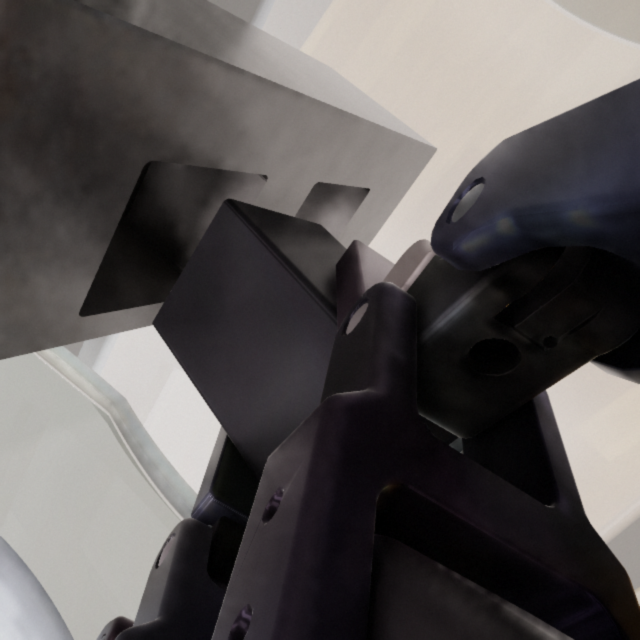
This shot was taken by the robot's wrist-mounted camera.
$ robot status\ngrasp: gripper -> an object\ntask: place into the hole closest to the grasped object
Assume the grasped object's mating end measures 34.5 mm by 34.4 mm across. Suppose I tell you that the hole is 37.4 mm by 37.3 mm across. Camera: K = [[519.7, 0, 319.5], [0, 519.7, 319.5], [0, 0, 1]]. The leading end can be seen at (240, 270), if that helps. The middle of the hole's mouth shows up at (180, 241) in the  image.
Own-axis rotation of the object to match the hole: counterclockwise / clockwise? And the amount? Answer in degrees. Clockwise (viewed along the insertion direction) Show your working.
Across its leading end, its midline runs from (206, 323) to (278, 210)
Matched to the hole, that would run from (209, 323) to (274, 209)
So it's rolled about 4° clockwise
=> counterclockwise, 4 degrees
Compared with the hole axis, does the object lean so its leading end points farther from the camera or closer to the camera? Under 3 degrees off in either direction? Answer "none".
farther
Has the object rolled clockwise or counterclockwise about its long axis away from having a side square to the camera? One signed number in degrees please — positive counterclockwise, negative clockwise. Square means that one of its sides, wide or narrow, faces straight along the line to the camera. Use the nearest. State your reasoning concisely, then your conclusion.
Across its leading end, its midline runs from (206, 323) to (278, 210)
Square to the camera, that would run from (184, 317) to (295, 223)
So it's rolled about 28° counterclockwise
=> 28
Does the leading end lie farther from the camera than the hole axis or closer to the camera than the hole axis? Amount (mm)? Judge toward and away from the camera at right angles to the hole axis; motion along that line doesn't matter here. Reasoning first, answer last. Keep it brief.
Leading end at (240, 270), hole at (180, 241)
Gap along the axis ≈ 9.9 mm
Pushed straight in, it lands at (213, 243)
Its miss has a component of 24.2 px farther from the camera
Scale that way ≈ 2.31 px/mm
Offset = 24.2 / 2.31 = 10.5 mm
=> farther, 10.5 mm
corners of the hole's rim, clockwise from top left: (146, 159), (270, 175), (201, 295), (76, 318)
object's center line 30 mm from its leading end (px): (318, 360)
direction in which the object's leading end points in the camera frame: [-0.61, -0.67, 0.43]
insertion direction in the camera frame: [-0.70, -0.66, 0.27]
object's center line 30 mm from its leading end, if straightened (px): (330, 358)
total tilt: 11 degrees
